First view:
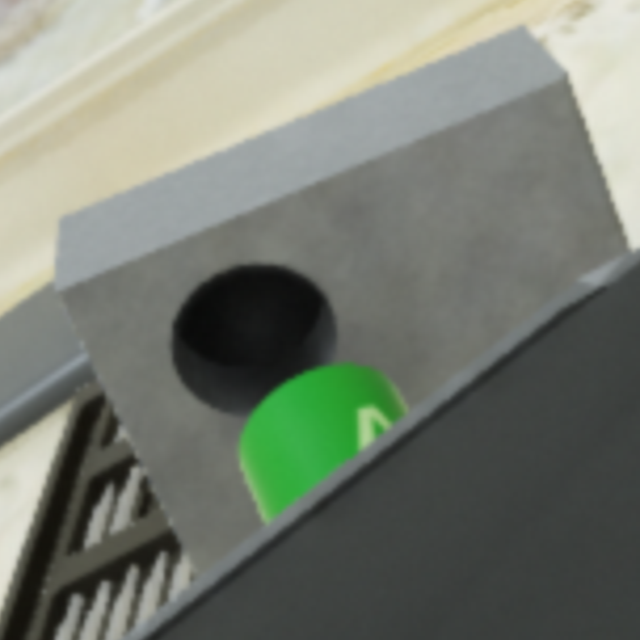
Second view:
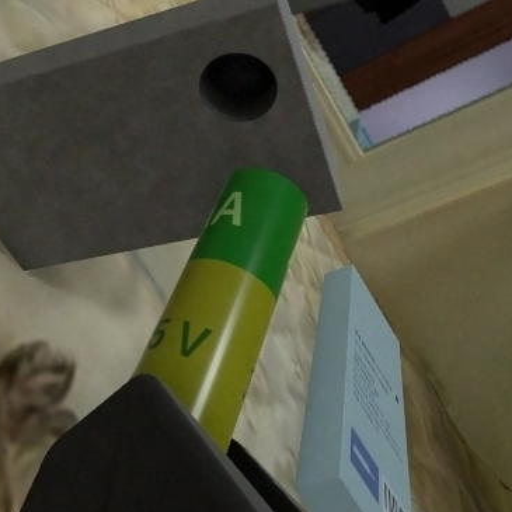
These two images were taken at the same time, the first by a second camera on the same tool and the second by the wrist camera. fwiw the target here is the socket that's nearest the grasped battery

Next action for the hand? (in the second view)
Swing the grasped battery's back end 14° right and 14° toward the camera, pivoting on its leading end. Shift the grasped battery 8 mm left and 2 mm toward the camera. Then push it straight in.
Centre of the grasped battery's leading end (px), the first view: [314, 418]
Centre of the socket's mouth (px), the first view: [254, 340]
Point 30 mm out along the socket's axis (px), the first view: [287, 507]
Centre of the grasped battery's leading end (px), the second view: [269, 190]
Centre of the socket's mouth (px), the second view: [237, 88]
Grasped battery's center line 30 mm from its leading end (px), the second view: [195, 369]
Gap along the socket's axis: 30 mm
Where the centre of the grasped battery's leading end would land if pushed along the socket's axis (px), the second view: [274, 101]
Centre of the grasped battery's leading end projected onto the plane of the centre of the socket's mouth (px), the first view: [276, 266]
